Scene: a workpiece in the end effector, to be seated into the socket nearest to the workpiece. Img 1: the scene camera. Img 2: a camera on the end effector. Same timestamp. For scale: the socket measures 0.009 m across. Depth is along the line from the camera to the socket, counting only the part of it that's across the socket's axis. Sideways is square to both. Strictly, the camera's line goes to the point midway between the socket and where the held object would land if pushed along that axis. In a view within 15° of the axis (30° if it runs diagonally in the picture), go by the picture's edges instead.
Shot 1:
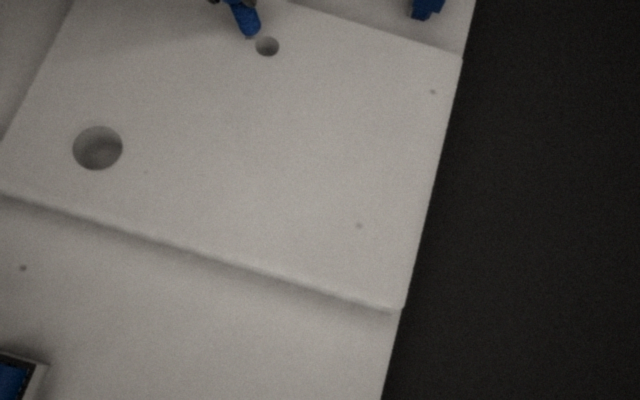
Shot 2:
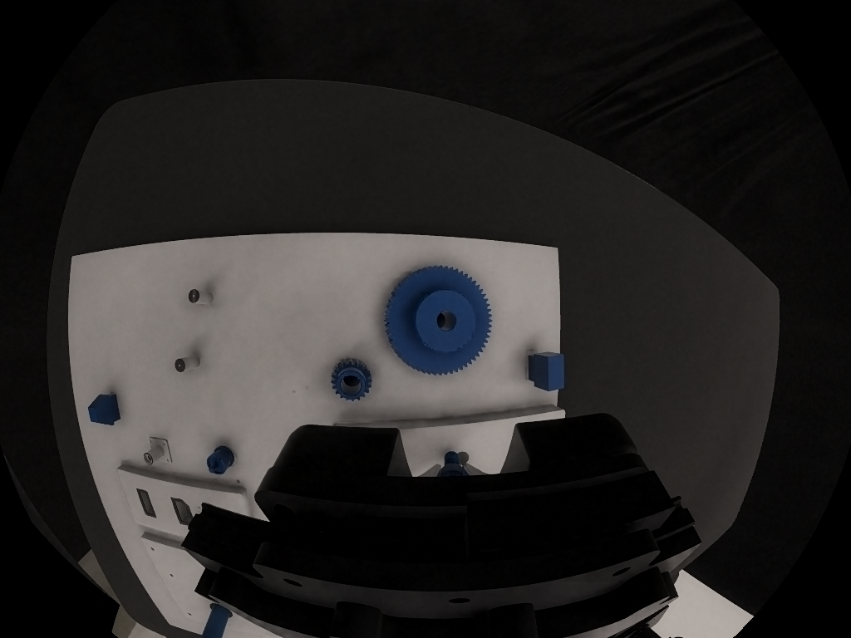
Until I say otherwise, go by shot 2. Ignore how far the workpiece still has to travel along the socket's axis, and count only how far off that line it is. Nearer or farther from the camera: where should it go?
farther
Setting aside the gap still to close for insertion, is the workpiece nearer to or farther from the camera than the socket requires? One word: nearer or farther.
nearer
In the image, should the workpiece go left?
No
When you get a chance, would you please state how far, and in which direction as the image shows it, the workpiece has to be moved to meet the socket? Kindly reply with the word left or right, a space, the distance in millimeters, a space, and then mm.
right 4.5 mm
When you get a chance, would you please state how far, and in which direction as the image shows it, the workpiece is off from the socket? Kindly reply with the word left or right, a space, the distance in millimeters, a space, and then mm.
left 4.5 mm
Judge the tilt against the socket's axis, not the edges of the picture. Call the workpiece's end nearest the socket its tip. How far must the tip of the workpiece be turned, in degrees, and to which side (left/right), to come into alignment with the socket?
13 degrees, left
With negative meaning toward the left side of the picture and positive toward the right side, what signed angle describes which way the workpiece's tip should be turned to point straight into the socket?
-13°
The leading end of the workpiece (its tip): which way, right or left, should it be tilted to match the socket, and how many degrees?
Left, 13°
